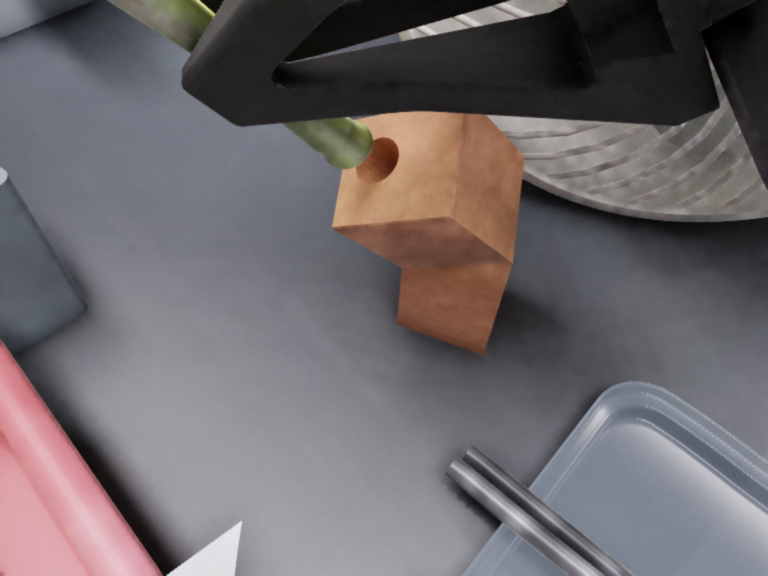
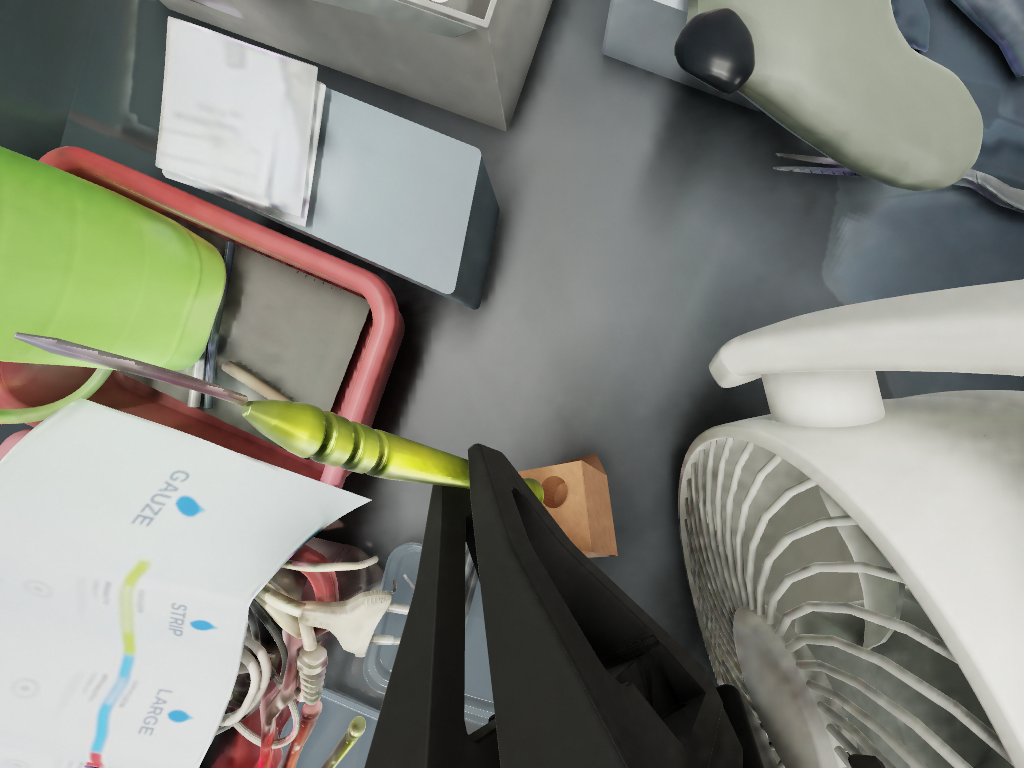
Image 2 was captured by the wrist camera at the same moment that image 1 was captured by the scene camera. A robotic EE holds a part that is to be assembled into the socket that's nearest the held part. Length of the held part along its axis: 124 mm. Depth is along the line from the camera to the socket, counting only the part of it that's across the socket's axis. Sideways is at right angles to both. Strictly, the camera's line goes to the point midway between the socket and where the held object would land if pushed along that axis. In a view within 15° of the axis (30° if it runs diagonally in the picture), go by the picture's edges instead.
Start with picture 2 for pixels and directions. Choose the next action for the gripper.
Shift the part 4 mm toward the top of the picture and 2 mm toward the viewer. Then slide it straight in.

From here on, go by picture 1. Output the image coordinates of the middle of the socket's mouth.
(377, 161)

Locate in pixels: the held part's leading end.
(354, 149)

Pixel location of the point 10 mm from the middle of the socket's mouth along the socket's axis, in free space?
(350, 141)

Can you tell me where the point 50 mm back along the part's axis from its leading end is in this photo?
(168, 7)

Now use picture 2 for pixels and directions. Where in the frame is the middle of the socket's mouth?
(553, 491)

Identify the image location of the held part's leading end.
(532, 495)

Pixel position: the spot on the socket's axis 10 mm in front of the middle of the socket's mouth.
(541, 487)

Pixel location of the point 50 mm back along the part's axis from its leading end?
(440, 471)

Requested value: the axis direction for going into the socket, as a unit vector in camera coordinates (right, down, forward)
[0.51, 0.38, 0.77]

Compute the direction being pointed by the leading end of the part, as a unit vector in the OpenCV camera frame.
[0.51, 0.35, 0.78]

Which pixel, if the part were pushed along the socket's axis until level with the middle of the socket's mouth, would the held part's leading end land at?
(546, 500)

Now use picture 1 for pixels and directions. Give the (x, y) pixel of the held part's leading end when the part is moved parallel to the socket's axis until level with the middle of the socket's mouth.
(385, 172)
